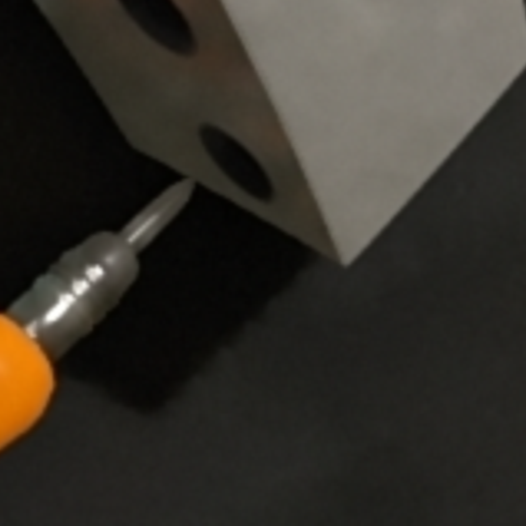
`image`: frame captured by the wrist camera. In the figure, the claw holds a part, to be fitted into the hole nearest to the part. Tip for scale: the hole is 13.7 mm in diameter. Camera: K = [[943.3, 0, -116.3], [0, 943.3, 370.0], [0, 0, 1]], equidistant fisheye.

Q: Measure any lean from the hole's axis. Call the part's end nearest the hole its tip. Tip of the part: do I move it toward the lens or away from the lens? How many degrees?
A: Toward the lens, 12°
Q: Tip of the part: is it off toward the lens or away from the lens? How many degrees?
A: Away from the lens, 12°
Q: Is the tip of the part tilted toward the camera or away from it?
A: away
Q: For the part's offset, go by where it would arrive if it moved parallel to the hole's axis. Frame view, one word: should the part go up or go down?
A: down
